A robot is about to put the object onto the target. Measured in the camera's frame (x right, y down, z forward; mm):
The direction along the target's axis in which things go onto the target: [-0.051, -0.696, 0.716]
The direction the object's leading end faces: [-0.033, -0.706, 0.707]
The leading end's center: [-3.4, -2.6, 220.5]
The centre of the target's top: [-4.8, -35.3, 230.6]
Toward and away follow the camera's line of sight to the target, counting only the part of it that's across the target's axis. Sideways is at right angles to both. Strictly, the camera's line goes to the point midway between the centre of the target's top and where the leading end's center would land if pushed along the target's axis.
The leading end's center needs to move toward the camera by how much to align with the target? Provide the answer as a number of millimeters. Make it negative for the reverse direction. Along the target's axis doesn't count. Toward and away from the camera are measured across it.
16.4
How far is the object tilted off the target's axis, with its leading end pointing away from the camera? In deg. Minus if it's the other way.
-1
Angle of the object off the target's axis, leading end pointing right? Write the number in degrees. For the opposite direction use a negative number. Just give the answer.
1
